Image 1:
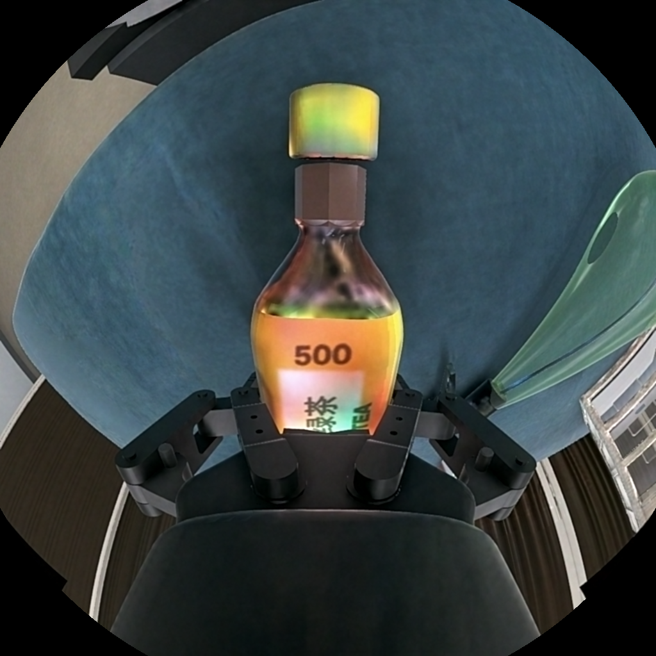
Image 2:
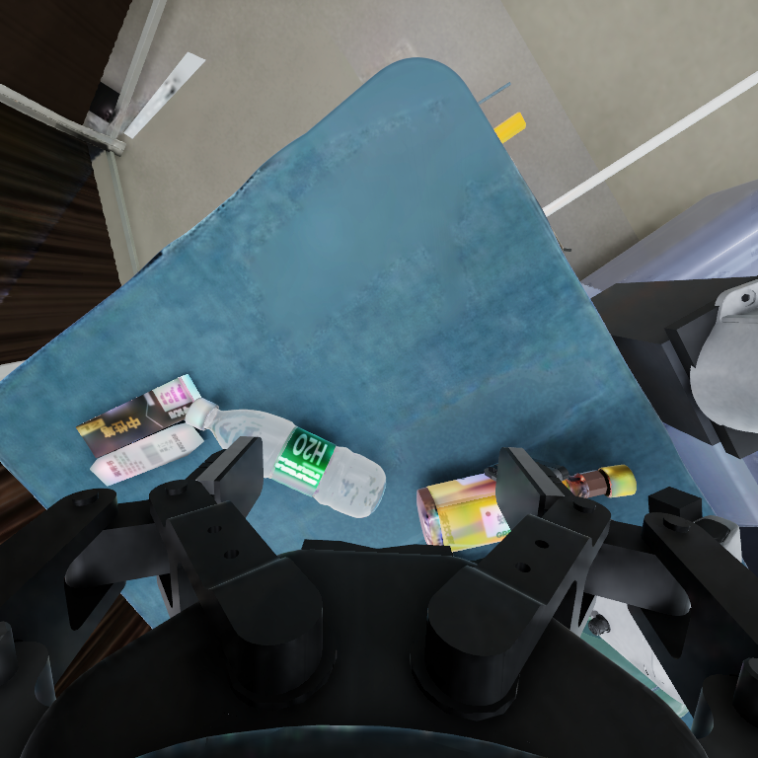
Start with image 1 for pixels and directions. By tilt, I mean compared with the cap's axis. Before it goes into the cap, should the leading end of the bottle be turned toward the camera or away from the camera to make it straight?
toward
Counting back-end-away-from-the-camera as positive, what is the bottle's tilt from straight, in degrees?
-8 degrees
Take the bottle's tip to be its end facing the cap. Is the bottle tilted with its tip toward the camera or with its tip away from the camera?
It's tilted 8° with its tip away from the camera.
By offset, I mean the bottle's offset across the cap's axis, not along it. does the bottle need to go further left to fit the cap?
no
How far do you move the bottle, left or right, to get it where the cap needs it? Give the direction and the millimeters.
0.9 mm right
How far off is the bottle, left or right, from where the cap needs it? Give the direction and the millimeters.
0.9 mm left
